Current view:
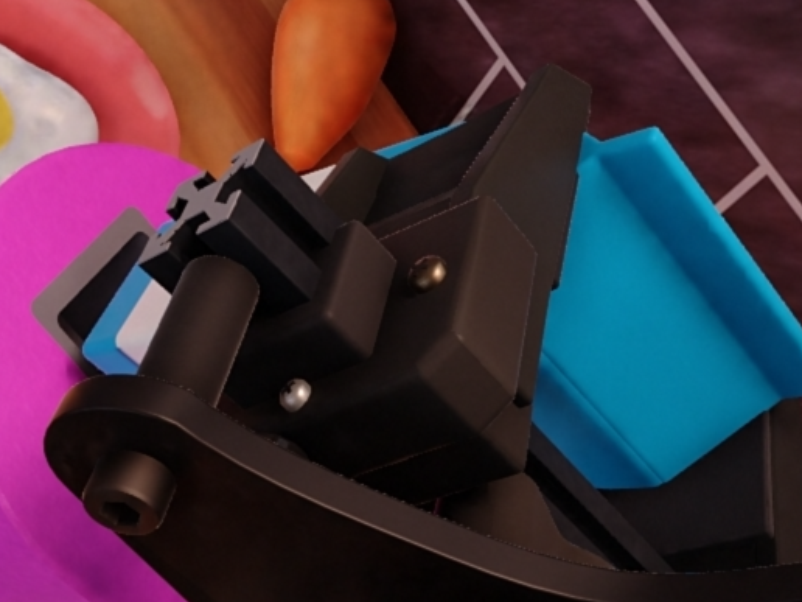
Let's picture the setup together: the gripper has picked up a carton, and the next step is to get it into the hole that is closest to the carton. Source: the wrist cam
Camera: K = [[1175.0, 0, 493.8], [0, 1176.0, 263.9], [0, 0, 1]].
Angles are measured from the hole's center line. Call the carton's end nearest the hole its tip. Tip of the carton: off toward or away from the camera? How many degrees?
Away, 12°
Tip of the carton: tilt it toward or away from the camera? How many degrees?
Toward, 12°
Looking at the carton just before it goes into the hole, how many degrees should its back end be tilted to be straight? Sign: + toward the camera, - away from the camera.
-12°
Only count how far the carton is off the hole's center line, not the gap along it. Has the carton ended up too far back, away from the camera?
No
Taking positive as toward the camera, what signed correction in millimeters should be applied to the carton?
-2 mm
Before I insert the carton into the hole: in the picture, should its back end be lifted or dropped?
Lifted
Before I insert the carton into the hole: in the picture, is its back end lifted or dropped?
Dropped
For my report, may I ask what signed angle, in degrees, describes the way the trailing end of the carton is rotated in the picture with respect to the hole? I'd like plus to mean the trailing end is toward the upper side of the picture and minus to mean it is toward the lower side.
-9°
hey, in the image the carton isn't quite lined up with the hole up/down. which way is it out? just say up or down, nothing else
down
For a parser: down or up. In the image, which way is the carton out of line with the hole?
down
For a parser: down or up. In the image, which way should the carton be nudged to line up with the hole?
up
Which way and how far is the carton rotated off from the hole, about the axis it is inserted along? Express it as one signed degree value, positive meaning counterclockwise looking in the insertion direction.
+13°
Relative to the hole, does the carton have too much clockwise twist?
No.
